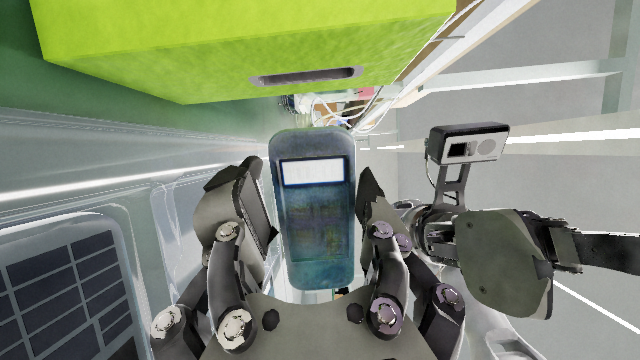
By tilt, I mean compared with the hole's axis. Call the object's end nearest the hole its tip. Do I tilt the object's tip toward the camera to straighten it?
No.
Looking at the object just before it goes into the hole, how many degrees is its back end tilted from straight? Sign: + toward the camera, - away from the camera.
-14°
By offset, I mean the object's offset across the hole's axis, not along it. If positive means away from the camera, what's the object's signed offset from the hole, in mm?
-3 mm
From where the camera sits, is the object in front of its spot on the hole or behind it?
in front
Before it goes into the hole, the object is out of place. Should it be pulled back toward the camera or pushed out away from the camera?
Pushed out
